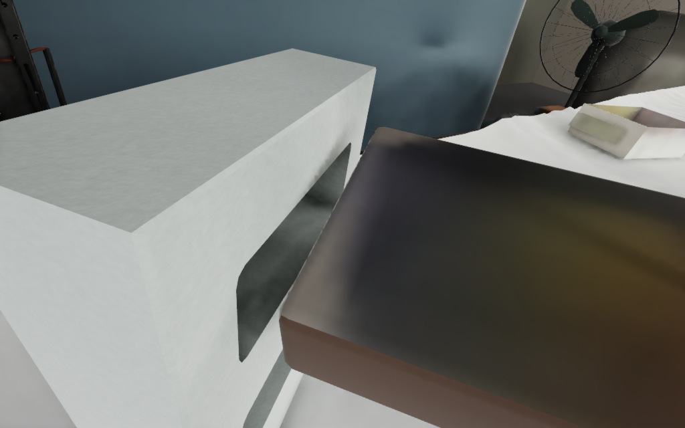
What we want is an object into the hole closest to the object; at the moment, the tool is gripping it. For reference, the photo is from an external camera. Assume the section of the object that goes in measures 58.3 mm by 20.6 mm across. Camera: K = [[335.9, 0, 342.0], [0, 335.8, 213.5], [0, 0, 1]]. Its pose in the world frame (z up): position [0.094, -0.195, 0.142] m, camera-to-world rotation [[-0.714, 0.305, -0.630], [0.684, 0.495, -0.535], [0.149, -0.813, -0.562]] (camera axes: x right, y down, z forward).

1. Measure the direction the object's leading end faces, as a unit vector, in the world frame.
[0.47, -0.88, -0.02]
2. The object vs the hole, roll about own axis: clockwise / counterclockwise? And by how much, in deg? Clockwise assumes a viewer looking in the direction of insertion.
Counterclockwise, 12 degrees
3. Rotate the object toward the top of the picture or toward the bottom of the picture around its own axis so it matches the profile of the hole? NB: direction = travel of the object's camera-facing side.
Up
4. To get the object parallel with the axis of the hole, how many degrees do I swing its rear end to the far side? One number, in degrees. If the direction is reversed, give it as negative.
1
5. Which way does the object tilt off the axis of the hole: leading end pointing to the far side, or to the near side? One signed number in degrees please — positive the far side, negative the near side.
1
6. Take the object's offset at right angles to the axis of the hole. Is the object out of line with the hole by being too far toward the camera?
Yes
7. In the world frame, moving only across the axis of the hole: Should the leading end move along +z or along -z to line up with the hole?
-z
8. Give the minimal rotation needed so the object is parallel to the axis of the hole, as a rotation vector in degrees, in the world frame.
[-1, -1, 0]
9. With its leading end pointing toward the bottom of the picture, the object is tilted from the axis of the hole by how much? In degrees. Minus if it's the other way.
1
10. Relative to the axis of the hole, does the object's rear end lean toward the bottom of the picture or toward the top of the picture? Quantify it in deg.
Up, 1 degree
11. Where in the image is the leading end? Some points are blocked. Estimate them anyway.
[336, 224]
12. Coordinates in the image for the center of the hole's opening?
[308, 228]
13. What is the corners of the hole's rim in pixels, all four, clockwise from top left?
[352, 139], [340, 207], [239, 369], [235, 276]
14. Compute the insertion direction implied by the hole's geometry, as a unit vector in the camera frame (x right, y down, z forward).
[-0.94, -0.29, 0.17]
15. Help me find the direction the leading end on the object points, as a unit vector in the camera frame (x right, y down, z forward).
[-0.94, -0.28, 0.19]
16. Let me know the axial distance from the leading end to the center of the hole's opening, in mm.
7.6 mm
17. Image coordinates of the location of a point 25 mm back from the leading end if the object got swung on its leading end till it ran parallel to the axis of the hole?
[448, 259]
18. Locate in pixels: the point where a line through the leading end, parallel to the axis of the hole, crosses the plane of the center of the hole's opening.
[305, 214]
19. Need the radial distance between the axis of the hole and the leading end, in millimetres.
7.4 mm
